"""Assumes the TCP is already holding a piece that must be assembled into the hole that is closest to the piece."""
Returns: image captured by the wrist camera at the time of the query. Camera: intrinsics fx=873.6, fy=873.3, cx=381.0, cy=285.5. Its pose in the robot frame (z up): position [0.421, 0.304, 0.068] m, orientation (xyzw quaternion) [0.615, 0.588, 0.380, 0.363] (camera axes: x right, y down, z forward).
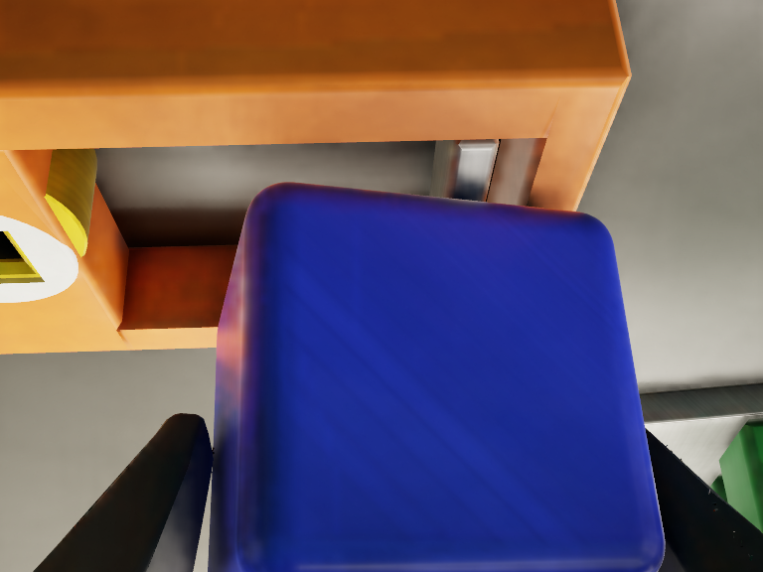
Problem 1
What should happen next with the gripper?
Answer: Swing the piece's back end 2° toward the viewer, pivoting on its leading end. Twist it 14° anticlockwise, as seen from its back end. Move the piece 12.8 mm to the left. Then guide it straight in.
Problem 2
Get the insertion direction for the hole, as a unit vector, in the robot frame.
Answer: [0.00, 0.00, -1.00]
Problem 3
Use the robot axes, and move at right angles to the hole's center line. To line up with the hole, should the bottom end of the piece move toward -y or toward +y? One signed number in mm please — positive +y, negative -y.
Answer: -12.8
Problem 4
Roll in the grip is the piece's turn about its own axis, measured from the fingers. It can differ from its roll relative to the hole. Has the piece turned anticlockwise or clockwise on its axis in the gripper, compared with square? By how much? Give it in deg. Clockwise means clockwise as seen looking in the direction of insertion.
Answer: Clockwise, 12°
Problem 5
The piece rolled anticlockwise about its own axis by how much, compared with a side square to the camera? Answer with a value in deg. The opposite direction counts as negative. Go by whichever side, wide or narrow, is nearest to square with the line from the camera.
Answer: -17
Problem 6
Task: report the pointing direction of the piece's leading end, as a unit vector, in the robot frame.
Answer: [-0.04, 0.00, -1.00]
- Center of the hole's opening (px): x=294, y=250
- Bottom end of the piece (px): x=396, y=263
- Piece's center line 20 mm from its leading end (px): x=405, y=419
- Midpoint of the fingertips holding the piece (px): x=393, y=420
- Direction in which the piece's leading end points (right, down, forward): [-0.04, -0.91, 0.42]
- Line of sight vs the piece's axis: 64°
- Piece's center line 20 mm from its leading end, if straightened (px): x=404, y=417
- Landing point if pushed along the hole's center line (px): x=395, y=245
